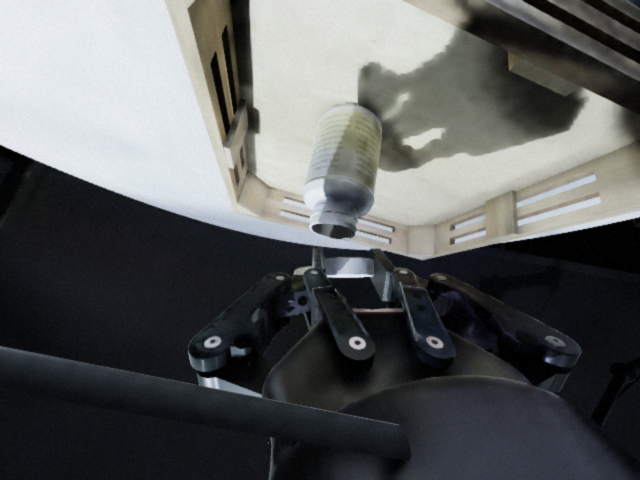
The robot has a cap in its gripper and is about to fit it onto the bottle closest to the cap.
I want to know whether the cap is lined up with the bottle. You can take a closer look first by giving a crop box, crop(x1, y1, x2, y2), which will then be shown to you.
crop(280, 180, 430, 330)
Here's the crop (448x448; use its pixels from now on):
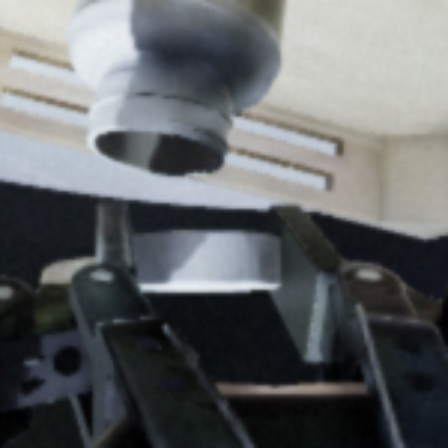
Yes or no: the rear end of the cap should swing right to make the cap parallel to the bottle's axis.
No
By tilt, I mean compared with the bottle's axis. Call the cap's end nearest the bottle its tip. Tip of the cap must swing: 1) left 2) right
2
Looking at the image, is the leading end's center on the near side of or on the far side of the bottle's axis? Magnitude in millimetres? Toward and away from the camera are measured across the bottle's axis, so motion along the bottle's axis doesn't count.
Hard to tell from this view: probably between 2.0 mm to the near side and 8.0 mm to the far side. A closer look or another angle would help.
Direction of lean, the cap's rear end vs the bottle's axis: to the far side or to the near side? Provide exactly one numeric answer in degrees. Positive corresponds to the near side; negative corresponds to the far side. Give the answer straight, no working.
-5
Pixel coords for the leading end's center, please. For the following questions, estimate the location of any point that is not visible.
(198, 240)
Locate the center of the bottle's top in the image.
(154, 154)
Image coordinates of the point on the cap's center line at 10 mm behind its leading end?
(199, 281)
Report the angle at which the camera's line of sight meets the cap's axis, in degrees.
83
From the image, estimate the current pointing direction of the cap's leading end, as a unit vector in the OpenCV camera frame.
[0.00, -0.98, 0.20]
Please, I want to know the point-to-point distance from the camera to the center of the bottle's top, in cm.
17.4 cm
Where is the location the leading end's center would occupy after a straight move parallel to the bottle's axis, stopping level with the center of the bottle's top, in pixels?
(209, 166)
